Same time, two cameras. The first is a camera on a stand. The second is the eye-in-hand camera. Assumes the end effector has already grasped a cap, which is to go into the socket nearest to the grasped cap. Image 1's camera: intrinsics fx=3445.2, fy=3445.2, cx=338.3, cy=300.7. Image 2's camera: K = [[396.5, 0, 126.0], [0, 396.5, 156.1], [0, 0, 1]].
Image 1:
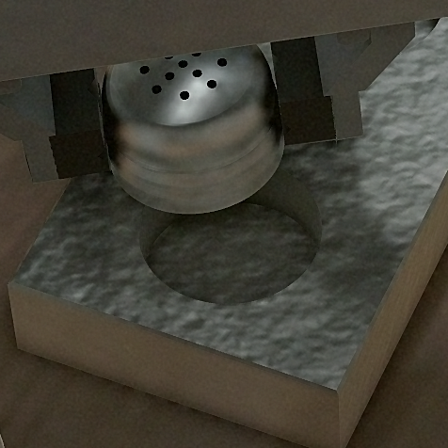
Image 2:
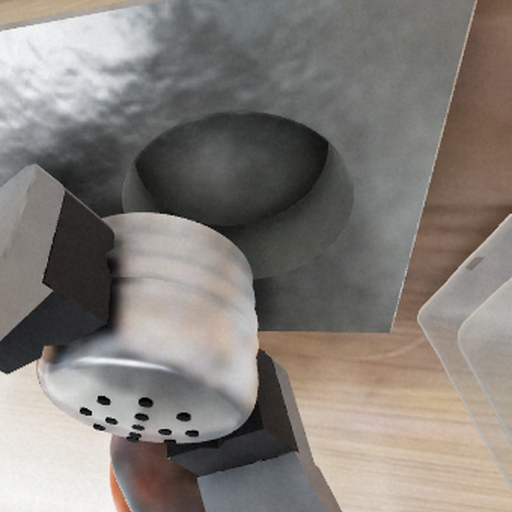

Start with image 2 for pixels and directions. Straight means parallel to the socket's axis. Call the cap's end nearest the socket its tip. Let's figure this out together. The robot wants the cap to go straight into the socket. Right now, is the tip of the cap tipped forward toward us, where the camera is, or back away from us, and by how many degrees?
Forward toward us, 4 degrees.

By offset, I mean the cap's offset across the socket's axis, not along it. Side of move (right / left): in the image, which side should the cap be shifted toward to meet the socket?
Right

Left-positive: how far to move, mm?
-12.1 mm

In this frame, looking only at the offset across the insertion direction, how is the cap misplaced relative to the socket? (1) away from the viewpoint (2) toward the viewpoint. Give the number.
1
